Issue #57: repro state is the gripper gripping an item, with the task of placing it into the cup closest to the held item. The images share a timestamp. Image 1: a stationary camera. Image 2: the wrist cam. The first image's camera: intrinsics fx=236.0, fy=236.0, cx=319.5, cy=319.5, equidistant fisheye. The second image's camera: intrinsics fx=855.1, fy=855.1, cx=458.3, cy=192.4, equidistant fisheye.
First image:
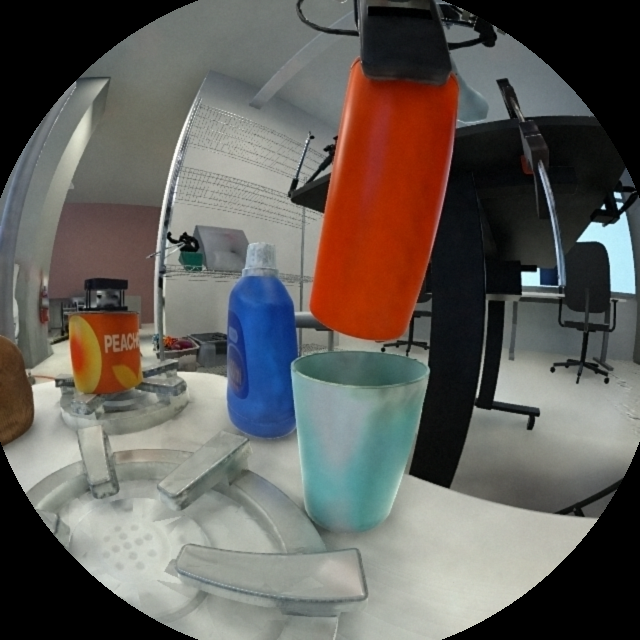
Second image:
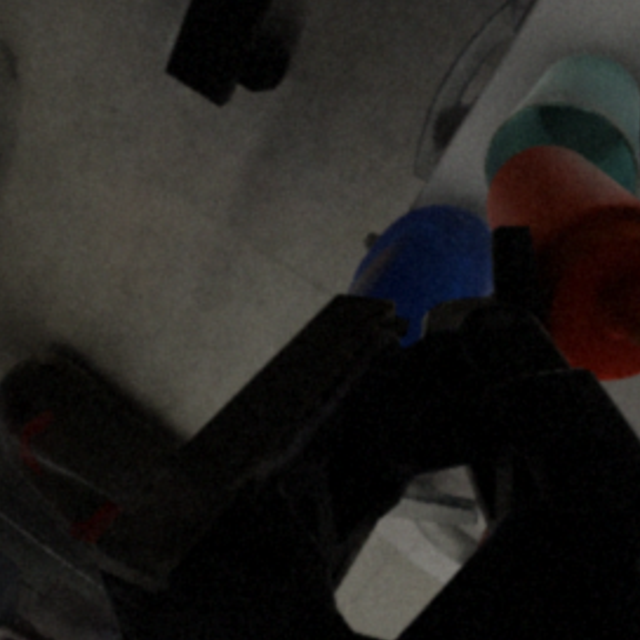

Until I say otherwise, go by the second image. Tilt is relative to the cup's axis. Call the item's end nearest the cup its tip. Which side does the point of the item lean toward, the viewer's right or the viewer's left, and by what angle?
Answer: The viewer's left, 13°

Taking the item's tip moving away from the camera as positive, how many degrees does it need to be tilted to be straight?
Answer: -20°

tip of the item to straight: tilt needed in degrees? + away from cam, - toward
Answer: -20°

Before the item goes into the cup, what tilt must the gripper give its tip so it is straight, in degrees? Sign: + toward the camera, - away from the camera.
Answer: +20°

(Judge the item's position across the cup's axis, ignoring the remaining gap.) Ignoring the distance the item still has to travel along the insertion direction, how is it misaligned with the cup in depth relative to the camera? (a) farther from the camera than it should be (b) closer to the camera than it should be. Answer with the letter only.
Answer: a

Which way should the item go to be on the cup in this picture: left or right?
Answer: right

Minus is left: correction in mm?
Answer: 1.1 mm

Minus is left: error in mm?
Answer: -1.1 mm
